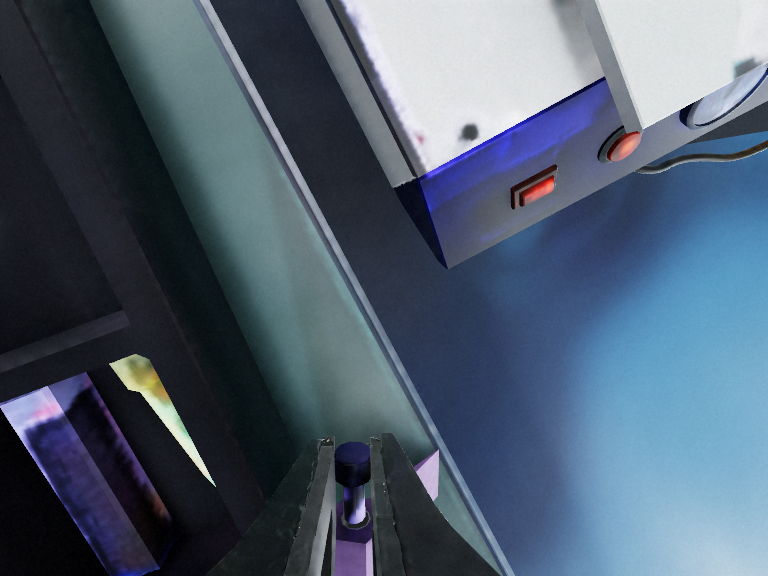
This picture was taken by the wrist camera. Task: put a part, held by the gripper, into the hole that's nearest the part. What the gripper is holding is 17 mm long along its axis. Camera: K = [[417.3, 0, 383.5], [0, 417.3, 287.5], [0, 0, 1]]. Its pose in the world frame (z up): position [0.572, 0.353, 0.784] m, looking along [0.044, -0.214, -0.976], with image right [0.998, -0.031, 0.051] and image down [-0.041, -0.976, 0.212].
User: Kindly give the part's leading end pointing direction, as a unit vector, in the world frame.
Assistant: [-0.02, -1.00, -0.01]
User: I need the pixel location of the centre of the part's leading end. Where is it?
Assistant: [354, 517]
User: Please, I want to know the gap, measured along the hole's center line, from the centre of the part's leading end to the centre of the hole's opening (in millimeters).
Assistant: 1.9 mm
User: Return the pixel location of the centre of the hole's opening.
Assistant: [355, 518]
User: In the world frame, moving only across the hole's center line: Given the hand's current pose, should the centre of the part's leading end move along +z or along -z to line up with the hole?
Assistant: -z
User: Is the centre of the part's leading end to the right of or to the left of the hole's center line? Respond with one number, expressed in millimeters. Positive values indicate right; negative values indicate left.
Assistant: -0.3
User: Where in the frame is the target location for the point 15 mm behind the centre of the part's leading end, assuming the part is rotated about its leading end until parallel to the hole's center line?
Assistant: [353, 459]
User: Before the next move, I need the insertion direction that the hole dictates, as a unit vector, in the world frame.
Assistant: [-0.03, -1.00, 0.00]
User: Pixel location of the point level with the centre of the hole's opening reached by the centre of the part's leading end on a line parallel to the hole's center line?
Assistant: [354, 524]
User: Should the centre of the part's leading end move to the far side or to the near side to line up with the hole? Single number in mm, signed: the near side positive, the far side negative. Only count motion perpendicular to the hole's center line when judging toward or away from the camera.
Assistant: -1.9
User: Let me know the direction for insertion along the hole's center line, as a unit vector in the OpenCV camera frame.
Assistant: [0.00, 0.98, 0.21]
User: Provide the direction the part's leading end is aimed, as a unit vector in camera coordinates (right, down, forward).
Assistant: [0.01, 0.98, 0.22]
